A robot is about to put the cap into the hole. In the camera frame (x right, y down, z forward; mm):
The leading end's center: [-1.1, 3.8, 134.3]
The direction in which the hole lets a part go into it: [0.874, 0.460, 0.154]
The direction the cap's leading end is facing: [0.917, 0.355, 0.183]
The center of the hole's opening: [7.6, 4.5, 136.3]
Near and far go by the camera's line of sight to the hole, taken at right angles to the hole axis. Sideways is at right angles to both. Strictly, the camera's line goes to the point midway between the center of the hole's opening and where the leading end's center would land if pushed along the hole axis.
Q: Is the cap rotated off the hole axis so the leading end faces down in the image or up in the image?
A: up

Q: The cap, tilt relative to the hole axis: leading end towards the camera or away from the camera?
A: away

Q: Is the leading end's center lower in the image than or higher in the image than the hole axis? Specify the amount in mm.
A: 3.4 mm lower

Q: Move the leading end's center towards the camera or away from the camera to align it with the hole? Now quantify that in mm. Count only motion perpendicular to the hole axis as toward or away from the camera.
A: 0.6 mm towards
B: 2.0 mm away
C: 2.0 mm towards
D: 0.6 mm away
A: D
